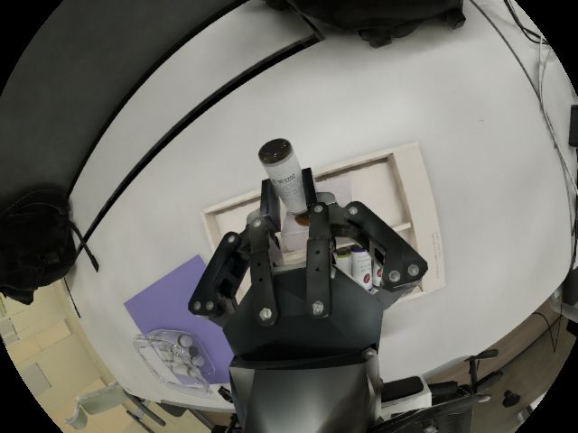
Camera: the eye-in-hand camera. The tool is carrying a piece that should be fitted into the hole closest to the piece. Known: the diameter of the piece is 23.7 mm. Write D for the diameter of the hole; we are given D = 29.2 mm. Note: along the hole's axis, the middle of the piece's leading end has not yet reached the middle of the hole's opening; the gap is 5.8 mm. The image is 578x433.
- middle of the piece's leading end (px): (302, 209)
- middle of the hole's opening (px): (311, 213)
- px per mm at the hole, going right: 1.1
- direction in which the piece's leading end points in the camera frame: [0.32, 0.57, 0.75]
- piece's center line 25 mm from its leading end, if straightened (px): (291, 186)
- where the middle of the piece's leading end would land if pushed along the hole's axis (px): (304, 214)
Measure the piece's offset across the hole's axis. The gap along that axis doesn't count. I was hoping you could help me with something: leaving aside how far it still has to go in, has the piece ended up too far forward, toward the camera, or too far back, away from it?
back
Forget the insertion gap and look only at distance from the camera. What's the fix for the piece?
Move it toward the camera.
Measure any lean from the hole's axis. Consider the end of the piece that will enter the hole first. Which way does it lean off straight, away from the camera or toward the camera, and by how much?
Away from the camera, 13°
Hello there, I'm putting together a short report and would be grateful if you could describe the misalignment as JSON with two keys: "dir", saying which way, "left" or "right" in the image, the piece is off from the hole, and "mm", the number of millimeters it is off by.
{"dir": "left", "mm": 6.8}
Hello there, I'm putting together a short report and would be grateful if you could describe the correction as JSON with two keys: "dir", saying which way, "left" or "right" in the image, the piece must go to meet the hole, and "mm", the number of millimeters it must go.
{"dir": "right", "mm": 6.8}
